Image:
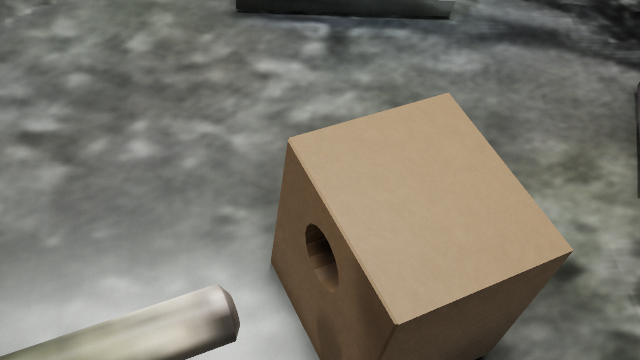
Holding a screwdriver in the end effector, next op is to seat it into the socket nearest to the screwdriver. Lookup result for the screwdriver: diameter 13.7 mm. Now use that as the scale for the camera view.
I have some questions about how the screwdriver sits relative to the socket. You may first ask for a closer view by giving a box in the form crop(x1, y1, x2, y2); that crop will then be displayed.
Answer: crop(50, 0, 410, 360)
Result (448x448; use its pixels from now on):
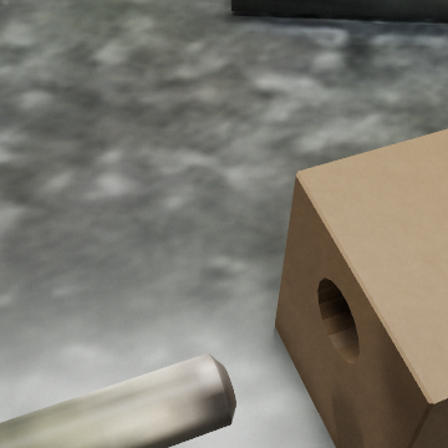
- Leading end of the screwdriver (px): x=229, y=385
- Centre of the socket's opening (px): x=337, y=320
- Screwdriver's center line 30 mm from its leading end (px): x=66, y=442
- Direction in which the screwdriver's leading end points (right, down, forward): [0.91, -0.27, 0.31]
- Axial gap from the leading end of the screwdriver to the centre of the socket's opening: 0.0213 m
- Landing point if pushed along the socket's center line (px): x=331, y=347
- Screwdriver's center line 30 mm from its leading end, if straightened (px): x=67, y=446
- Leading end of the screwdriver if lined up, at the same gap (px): x=230, y=359
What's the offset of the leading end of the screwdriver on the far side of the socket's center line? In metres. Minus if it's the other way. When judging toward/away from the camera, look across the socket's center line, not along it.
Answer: 0.0090
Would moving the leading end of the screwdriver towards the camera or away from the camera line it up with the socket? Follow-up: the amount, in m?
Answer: Towards, 0.0090 m
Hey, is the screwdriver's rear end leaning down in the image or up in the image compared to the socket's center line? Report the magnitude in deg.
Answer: Up, 1°
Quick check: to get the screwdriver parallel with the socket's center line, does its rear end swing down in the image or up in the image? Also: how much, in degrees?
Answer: Down, 1°
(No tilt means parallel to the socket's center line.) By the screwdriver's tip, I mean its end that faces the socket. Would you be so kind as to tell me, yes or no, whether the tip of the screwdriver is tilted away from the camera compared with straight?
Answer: No
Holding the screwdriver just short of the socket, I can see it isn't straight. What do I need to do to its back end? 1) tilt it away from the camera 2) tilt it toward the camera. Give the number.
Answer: 2
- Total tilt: 4°
